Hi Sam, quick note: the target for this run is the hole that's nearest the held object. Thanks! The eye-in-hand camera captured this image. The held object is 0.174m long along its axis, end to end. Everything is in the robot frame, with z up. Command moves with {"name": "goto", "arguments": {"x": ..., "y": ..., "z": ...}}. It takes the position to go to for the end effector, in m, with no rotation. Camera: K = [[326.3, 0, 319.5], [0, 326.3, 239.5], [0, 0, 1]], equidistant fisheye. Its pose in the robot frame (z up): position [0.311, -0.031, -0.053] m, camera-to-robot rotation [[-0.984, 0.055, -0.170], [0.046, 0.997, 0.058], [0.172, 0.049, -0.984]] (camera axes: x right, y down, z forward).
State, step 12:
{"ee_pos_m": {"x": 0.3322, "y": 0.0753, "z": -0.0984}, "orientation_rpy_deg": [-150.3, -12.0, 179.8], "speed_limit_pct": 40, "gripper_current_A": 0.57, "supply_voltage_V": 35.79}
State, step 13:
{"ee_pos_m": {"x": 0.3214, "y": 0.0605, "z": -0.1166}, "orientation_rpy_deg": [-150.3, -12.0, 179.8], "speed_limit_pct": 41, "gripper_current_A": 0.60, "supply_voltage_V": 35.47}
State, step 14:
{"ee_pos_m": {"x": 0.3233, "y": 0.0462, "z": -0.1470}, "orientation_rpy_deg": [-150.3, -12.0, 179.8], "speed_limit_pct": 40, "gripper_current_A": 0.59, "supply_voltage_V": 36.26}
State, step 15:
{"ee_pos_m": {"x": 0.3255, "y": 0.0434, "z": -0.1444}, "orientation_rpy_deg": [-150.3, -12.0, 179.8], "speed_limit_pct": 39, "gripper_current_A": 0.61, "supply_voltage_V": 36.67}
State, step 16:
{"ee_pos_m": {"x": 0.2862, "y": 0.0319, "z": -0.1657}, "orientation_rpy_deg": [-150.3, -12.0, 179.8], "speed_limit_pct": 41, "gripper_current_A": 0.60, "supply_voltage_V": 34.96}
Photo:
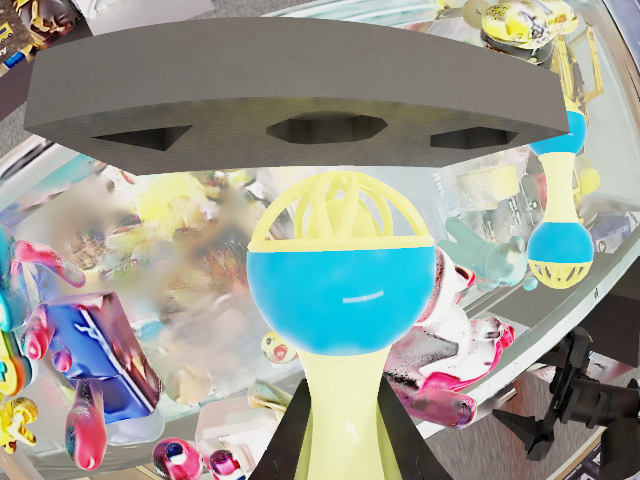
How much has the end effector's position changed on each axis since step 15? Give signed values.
{"x": -0.0393, "y": -0.0115, "z": -0.0213}
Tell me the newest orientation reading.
[-150.3, -12.0, 179.8]
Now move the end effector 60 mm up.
{"name": "goto", "arguments": {"x": 0.2862, "y": 0.0319, "z": -0.1057}}
